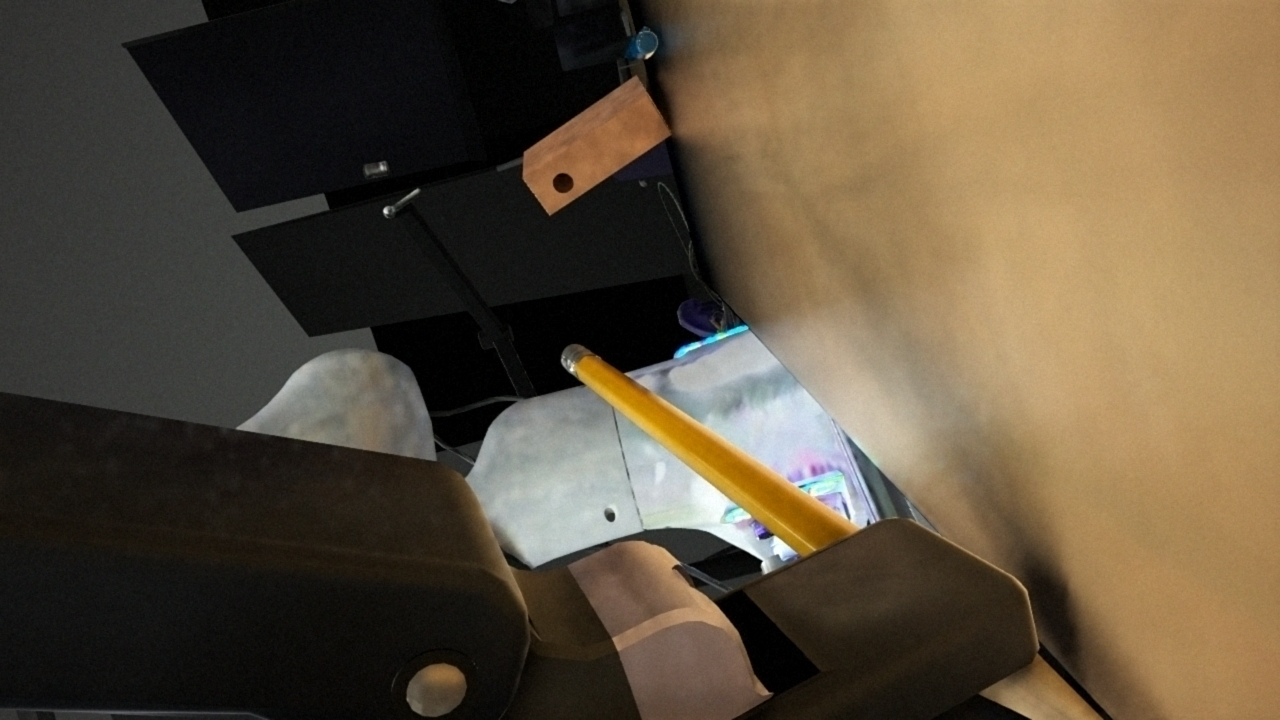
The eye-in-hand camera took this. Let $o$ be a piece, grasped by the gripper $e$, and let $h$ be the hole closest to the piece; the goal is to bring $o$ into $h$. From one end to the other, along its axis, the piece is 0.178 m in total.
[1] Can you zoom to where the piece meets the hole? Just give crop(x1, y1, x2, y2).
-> crop(360, 120, 830, 590)
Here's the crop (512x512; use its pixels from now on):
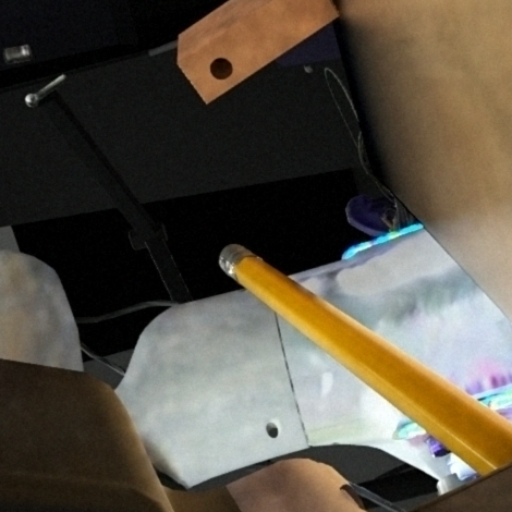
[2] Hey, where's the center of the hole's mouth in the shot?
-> (221, 69)
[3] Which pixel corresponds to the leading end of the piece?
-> (234, 259)
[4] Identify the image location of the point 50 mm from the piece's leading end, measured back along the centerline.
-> (299, 306)
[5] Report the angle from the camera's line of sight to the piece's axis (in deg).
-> 18 degrees
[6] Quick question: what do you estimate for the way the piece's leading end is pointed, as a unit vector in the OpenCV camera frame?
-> [-0.33, -0.19, 0.93]
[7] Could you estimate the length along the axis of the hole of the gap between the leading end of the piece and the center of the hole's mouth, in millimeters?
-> 180.3 mm
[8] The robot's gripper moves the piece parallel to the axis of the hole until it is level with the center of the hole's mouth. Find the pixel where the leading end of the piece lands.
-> (217, 59)
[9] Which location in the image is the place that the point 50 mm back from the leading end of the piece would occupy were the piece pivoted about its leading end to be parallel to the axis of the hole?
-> (244, 374)
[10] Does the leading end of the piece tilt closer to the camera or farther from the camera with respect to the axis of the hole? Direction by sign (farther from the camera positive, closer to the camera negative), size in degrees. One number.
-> 15
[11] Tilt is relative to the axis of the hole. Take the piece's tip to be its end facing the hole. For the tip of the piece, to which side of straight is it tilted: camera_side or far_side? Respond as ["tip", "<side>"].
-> ["tip", "far_side"]
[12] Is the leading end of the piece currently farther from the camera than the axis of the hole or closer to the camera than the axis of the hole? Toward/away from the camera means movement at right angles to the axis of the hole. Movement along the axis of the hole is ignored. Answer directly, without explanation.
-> Closer
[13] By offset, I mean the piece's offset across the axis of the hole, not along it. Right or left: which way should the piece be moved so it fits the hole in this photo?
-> right
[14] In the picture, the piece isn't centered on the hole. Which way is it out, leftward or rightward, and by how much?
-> Leftward, 1.3 mm
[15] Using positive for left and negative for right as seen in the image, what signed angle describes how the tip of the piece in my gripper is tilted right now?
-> 14°
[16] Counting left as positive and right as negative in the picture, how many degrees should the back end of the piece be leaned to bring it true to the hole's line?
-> 14°
